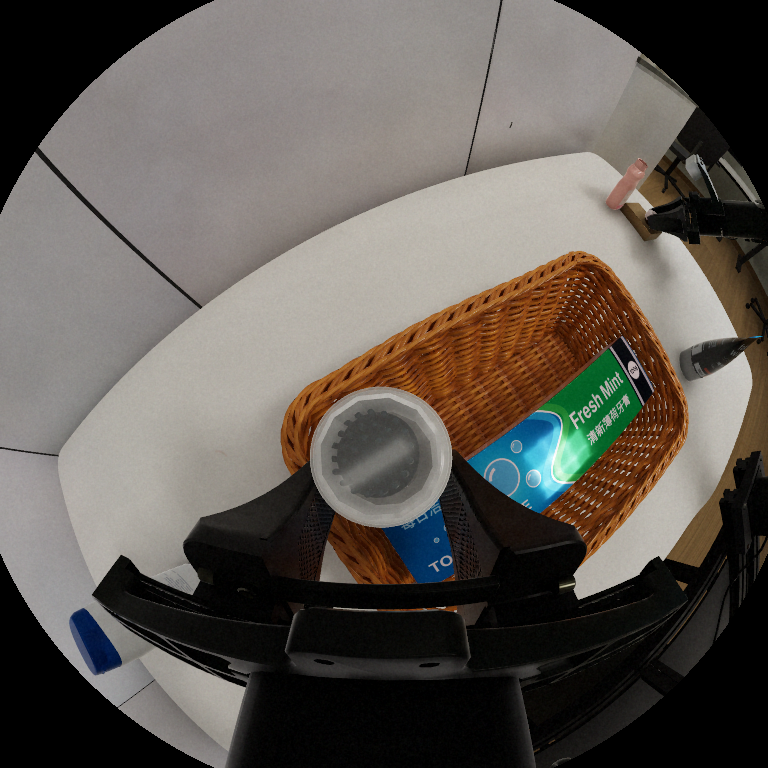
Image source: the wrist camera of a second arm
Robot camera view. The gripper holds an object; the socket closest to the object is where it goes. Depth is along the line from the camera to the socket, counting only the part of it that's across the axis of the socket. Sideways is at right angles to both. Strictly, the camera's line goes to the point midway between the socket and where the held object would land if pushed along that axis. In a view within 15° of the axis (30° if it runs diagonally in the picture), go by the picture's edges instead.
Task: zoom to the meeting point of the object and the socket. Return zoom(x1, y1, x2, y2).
zoom(600, 170, 700, 270)
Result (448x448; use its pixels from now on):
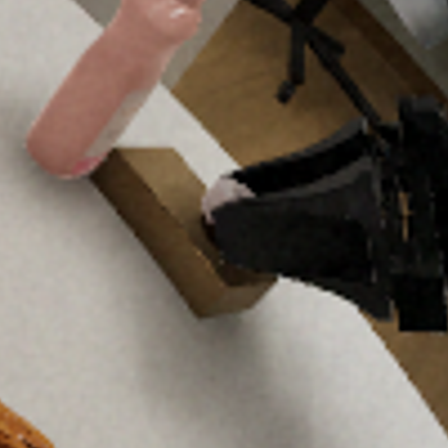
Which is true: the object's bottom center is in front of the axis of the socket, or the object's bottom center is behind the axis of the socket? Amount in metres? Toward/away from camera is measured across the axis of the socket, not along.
Unclear from this view: somewhere between 0.0230 m in front and 0.0010 m in front. I'd look again from closer, or from another side.
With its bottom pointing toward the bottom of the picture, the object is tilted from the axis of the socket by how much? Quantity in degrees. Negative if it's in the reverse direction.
1
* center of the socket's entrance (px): (224, 241)
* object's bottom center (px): (224, 224)
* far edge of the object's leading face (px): (231, 216)
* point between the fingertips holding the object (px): (220, 215)
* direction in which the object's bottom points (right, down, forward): [0.04, 0.24, 0.97]
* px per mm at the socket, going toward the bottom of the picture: 2.6
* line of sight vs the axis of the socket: 67 degrees
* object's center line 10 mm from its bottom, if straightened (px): (238, 208)
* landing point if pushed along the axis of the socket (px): (210, 239)
